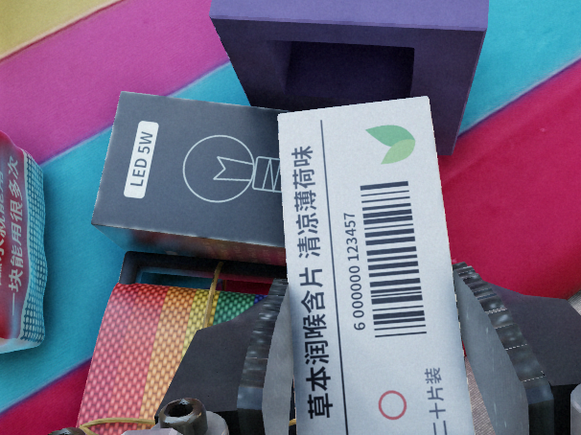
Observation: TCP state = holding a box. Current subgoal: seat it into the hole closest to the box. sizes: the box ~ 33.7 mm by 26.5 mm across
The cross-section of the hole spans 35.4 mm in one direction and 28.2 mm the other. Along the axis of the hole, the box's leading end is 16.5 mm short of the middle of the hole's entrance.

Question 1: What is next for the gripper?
Swing the box's tail end 12° left, pivoting on its leading end. Shift the box 4.6 mm left and 5.0 mm to the far side. Then slide it straight in.
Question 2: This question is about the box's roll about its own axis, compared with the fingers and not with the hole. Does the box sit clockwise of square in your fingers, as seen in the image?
No
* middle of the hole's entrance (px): (342, 73)
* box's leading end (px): (354, 126)
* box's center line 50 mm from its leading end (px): (376, 339)
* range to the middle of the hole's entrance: 16.1 cm
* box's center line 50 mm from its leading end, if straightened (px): (329, 338)
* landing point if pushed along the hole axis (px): (362, 65)
